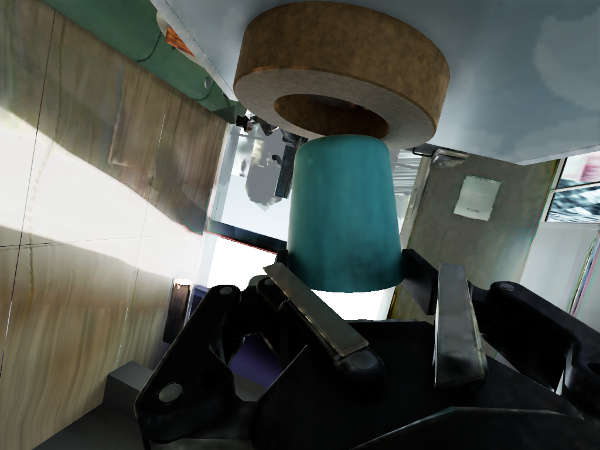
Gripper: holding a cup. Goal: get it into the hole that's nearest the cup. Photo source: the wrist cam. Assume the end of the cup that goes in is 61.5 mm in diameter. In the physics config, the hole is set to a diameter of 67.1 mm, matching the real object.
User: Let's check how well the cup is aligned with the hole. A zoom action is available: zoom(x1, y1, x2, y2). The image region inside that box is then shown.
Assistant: zoom(230, 10, 500, 280)
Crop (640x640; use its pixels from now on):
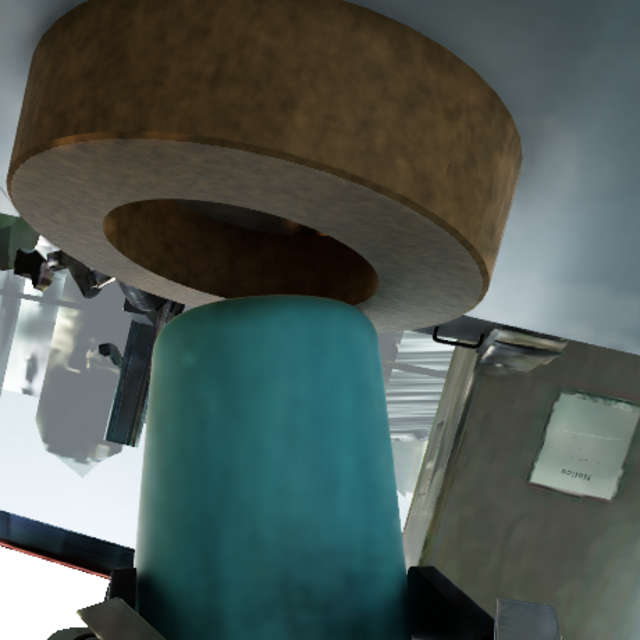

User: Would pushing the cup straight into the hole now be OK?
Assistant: Not yet. Tilt the cup's rear end 15° left, pivoting on its leading end. Move the cup 9.0 mm left and 14.5 mm towards the camera. Then guide it straight in.

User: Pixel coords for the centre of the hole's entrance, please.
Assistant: (237, 263)

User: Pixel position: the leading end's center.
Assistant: (262, 313)

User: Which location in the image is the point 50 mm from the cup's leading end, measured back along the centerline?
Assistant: (264, 500)

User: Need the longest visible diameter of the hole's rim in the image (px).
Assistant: 283 px

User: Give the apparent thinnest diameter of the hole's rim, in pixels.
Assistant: 92 px

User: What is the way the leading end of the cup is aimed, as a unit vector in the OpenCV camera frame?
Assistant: [-0.03, -1.00, -0.09]

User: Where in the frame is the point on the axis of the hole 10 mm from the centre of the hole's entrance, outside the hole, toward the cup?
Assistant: (227, 304)

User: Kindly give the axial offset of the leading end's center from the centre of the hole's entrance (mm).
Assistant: 6.6 mm

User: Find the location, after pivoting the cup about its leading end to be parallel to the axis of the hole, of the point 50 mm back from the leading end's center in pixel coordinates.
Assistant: (216, 495)

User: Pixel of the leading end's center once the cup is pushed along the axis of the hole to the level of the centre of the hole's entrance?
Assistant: (268, 288)

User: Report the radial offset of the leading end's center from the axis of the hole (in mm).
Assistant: 17.0 mm
